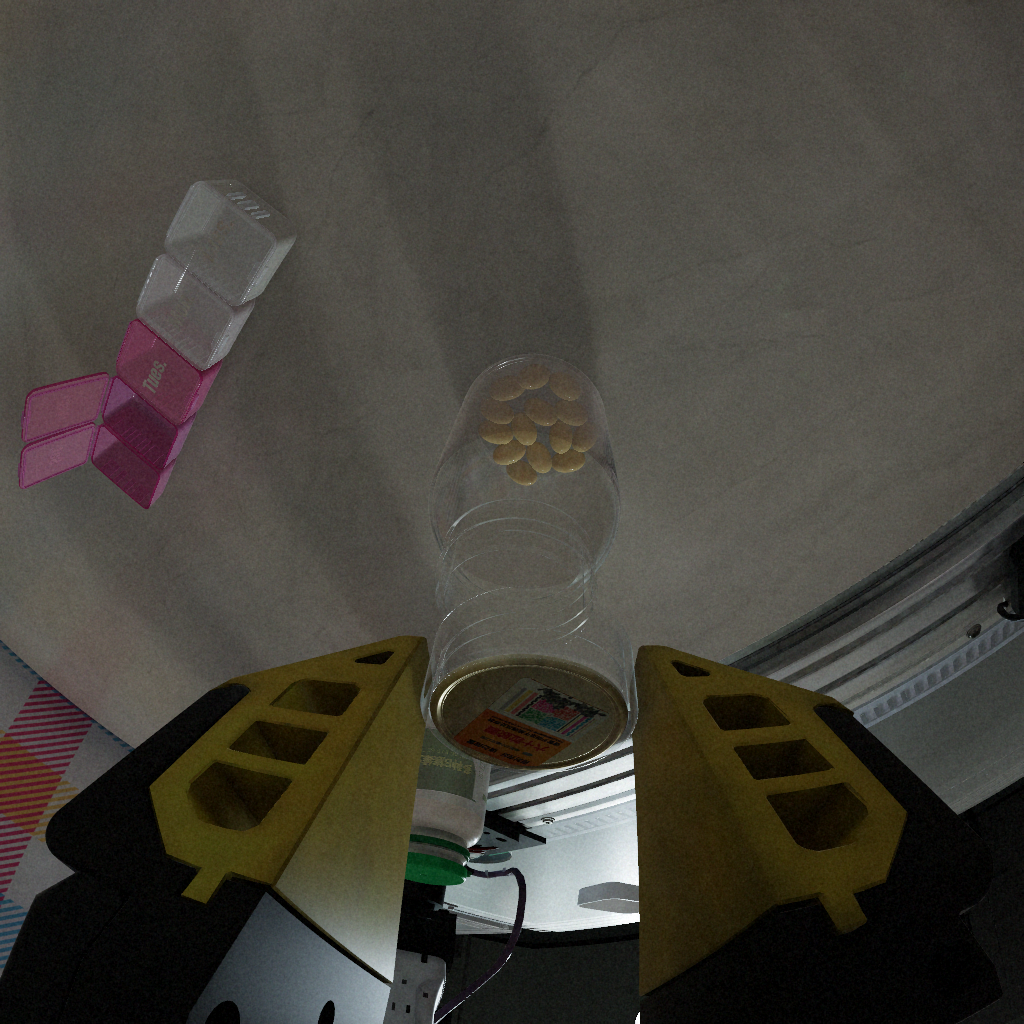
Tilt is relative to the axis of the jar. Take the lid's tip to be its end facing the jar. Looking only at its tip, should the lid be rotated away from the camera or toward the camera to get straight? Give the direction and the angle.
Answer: Toward the camera, 3.0°
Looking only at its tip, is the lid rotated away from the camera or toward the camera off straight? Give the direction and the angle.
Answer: Away from the camera, 3.0°
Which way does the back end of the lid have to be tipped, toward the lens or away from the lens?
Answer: Away from the lens
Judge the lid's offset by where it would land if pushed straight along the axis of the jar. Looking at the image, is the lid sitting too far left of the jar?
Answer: No
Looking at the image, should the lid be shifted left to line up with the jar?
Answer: Yes
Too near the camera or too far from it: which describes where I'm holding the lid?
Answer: Too far from it.
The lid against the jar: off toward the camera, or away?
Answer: away
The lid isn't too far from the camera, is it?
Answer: Yes, it is.
